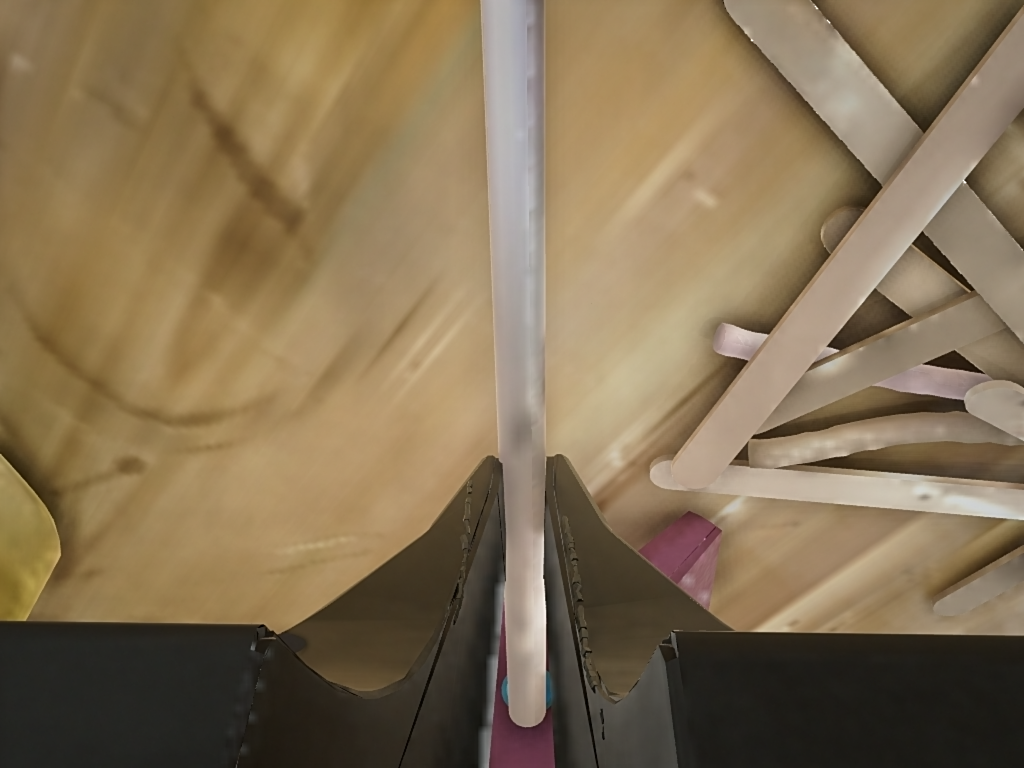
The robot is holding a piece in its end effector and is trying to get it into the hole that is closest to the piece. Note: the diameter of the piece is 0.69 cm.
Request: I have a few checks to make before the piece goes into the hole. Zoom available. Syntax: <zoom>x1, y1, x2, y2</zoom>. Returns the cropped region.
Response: <zoom>420, 578, 610, 768</zoom>
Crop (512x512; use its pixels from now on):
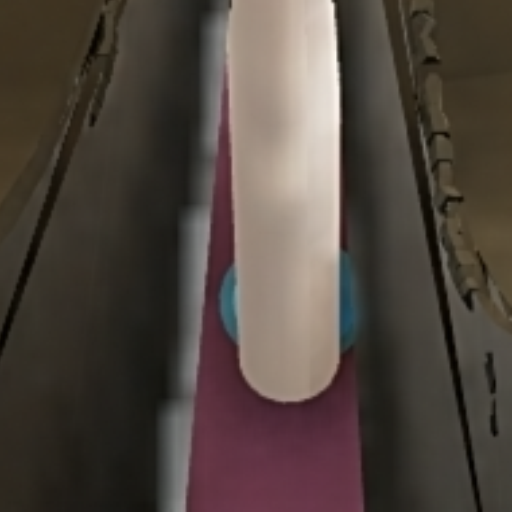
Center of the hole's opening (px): (294, 300)
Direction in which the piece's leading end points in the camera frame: [0.02, 0.80, 0.60]
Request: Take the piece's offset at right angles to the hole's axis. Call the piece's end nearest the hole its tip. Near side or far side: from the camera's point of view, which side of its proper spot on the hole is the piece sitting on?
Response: Near side
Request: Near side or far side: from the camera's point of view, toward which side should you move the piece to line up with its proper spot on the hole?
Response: Far side
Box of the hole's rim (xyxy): [233, 246, 356, 355]
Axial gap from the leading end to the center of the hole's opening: 0.2 cm
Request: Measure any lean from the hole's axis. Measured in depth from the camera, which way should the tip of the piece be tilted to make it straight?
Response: Away from the camera
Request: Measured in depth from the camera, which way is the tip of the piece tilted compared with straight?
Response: Toward the camera
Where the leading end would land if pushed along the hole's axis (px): (289, 378)
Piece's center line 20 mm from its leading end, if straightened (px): (283, 193)
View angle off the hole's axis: 32°
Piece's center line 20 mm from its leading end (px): (285, 179)
